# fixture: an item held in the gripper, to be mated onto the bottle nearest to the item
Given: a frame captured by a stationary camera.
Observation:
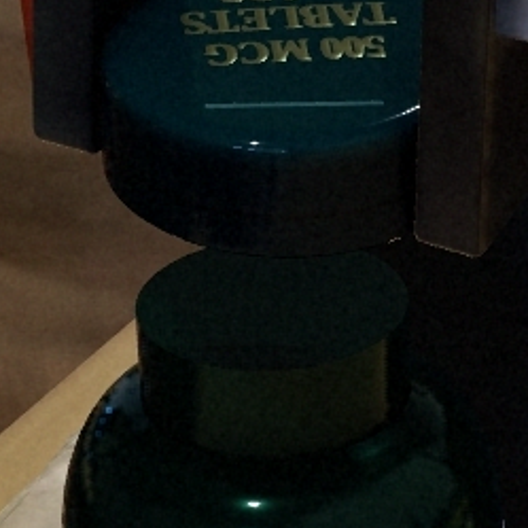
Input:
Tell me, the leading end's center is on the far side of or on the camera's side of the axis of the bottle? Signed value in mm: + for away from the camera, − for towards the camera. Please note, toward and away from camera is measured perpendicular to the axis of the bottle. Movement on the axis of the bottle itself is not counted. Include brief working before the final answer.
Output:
Leading end at (290,157), bottle at (272,302)
Gap along the axis ≈ 24.2 mm
Pushed straight on, it lands at (298,355)
Its miss has a component of 54.9 px towards the camera
Scale that way ≈ 4.48 px/mm
Offset = 54.9 / 4.48 = 12.3 mm
=> -12.3
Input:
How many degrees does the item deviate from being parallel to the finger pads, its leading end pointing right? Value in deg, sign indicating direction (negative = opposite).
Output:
2
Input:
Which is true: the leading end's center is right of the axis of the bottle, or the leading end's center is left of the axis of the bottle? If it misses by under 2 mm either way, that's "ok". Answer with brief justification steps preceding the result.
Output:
Leading end at (290,157), bottle at (272,302)
Gap along the axis ≈ 24.2 mm
Pushed straight on, it lands at (298,355)
Its miss has a component of 24.3 px right
Scale that way ≈ 9.11 px/mm
Offset = 24.3 / 9.11 = 2.7 mm
=> Right
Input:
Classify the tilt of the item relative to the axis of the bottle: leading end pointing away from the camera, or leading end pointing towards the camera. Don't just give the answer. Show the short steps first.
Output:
If it were straight, the item would be seen about 63° from end-on
It's seen about 58° from end-on
Its back end leans 63 - 58 = 5° towards the camera, so its leading end points away from the camera
=> Away
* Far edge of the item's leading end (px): (285,62)
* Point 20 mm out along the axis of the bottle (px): (264,141)
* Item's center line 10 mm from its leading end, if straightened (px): (286,73)
